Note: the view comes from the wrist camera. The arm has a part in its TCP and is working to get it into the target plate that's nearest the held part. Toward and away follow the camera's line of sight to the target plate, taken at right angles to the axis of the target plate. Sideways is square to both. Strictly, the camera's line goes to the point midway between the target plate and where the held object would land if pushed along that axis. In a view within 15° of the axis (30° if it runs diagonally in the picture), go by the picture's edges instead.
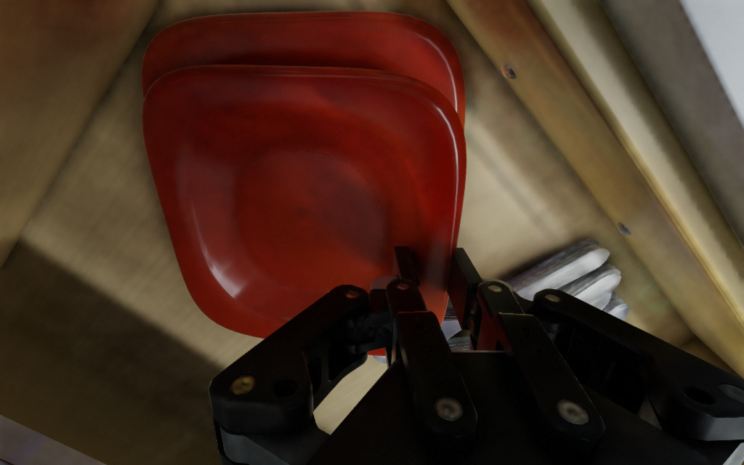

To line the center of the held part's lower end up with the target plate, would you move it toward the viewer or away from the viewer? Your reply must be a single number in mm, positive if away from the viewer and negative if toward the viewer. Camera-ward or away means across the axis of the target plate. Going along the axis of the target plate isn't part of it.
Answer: -14.2
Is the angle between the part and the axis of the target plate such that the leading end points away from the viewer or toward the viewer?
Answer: toward
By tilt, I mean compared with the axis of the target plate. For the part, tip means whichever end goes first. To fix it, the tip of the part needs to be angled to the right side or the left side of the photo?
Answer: It needs to be angled to the left side.
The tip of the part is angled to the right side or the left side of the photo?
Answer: It is angled to the right side.
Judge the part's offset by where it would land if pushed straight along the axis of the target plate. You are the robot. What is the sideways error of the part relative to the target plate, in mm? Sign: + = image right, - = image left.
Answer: +8.3 mm
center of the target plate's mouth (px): (309, 187)
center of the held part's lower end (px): (309, 224)
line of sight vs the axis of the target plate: 24°
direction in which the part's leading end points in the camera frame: [0.19, -0.46, 0.87]
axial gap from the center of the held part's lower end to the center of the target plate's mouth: 10.0 mm
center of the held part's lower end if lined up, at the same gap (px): (305, 194)
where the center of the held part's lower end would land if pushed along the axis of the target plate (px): (312, 216)
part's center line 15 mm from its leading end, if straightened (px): (303, 237)
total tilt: 9°
